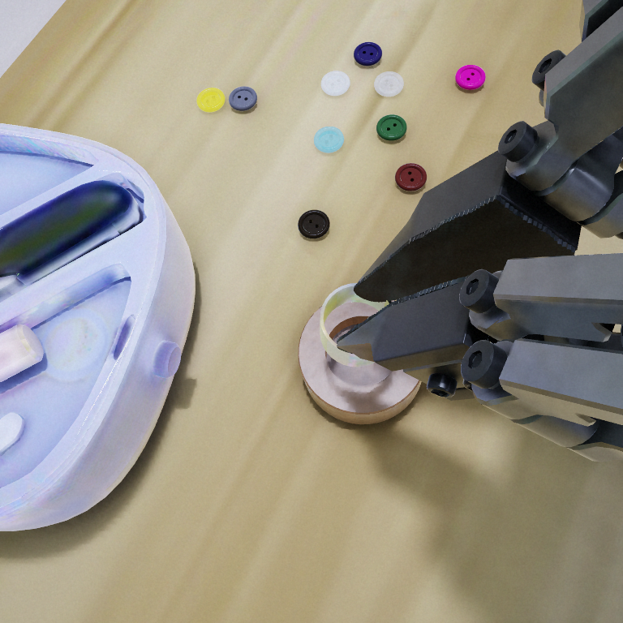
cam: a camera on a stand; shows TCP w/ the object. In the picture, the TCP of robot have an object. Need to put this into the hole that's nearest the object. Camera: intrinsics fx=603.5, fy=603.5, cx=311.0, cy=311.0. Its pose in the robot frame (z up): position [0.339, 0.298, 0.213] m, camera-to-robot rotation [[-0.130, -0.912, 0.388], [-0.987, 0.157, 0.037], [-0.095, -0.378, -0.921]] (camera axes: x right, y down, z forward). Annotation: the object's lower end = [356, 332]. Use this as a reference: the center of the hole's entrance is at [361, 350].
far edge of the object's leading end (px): [353, 299]
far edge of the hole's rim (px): [359, 315]
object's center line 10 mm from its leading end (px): [358, 319]
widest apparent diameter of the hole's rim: 74 px
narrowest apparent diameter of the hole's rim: 70 px
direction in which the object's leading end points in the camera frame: [0.01, 0.38, 0.93]
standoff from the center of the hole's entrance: 18.8 mm
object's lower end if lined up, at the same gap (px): [360, 328]
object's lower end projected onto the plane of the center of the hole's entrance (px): [357, 354]
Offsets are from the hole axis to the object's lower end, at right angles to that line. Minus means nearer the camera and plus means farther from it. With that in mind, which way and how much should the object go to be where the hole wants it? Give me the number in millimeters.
+1.2 mm
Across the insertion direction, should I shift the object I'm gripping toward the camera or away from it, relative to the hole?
I should shift it away from the camera.
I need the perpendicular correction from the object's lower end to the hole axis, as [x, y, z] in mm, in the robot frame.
[1.0, -1.4, 0.0]
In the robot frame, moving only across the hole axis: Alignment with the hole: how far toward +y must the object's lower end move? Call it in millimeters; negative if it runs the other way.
-1.4
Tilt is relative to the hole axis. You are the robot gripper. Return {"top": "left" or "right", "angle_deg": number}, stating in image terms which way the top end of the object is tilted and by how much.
{"top": "right", "angle_deg": 5}
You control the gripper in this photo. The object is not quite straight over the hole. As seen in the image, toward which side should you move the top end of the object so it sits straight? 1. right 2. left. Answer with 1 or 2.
2
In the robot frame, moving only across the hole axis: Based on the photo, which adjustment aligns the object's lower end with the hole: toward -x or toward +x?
+x
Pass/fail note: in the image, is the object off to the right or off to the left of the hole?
Off to the left
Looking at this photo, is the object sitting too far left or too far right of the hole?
It's sitting too far left.
